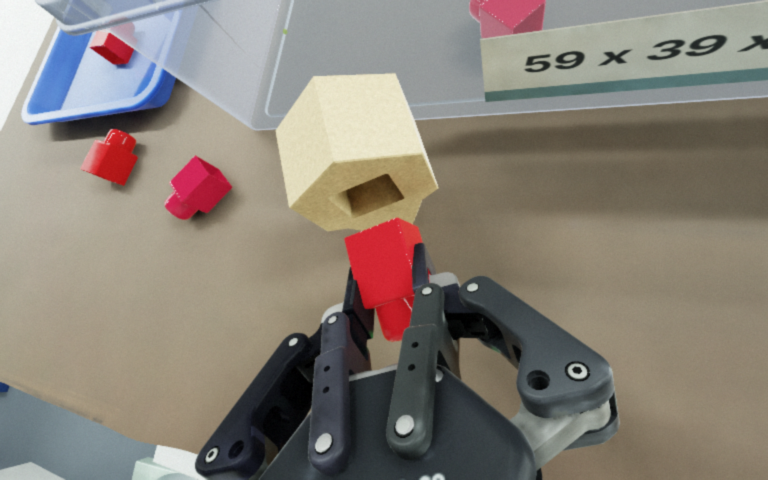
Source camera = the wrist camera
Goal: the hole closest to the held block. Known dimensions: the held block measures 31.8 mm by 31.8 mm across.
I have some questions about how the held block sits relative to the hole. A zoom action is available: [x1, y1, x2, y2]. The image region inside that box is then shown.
[210, 100, 460, 350]
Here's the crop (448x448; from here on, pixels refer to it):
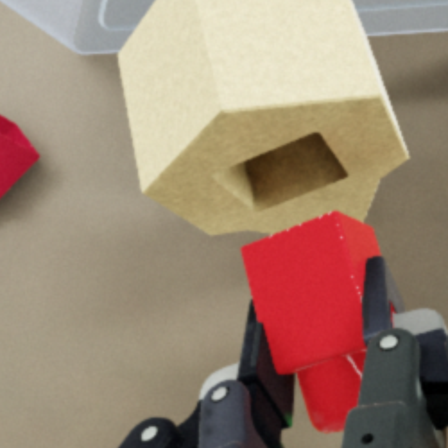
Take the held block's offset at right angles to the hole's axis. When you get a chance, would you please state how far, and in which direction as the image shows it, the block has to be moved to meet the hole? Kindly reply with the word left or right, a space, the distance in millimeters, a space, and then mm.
left 3 mm
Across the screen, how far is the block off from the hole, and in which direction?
3 mm to the right
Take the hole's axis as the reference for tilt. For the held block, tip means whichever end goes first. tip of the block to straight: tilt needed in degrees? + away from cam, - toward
+7°
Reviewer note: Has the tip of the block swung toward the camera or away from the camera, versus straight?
The tip has swung 7° toward the camera.
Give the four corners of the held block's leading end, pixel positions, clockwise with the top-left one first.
[238, 247], [335, 209], [373, 227], [287, 259]
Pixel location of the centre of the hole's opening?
[284, 176]
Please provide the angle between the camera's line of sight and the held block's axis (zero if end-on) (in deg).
75
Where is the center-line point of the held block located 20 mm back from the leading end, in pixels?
[326, 300]
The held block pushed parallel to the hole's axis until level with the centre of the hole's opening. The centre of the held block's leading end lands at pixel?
[290, 170]
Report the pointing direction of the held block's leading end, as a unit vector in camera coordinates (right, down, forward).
[-0.25, -0.94, 0.24]
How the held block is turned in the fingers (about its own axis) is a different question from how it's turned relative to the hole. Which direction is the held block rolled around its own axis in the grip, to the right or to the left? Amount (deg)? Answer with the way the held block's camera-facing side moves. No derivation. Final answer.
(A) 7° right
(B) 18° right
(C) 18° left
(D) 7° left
D
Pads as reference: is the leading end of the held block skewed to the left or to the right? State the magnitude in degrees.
1° right
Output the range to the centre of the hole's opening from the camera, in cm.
20.2 cm
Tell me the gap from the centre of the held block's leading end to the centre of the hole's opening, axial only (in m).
0.024
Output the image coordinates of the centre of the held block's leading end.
[309, 236]
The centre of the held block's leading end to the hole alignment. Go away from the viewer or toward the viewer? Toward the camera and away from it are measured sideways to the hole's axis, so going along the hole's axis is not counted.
away
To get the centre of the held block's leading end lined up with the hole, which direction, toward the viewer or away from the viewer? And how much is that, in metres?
0.003 m away
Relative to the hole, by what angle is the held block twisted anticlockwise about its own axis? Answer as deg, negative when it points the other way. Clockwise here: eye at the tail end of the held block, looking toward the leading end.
8
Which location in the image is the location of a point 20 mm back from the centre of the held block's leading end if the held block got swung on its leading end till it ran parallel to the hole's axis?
[326, 298]
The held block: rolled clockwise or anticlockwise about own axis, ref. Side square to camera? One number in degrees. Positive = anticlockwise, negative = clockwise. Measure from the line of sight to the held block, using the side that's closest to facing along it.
21
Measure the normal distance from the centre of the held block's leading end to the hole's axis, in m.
0.004
